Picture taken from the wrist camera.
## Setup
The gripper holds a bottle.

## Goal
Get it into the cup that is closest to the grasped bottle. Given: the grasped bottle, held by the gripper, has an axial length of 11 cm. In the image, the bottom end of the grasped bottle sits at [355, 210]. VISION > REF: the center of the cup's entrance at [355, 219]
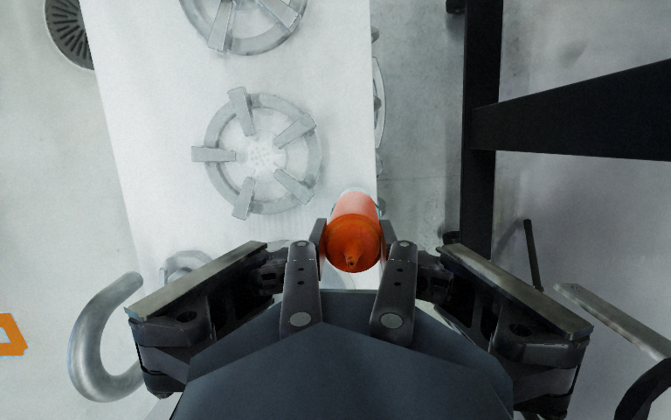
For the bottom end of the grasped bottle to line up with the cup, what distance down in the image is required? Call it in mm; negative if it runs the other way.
+14.1
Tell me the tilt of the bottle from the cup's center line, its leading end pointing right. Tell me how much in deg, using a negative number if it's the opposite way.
+1
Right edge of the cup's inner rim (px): [379, 219]
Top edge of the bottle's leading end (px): [355, 190]
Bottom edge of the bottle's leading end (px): [355, 230]
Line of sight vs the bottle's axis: 13 degrees
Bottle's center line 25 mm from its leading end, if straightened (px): [355, 218]
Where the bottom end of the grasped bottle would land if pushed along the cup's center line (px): [355, 204]
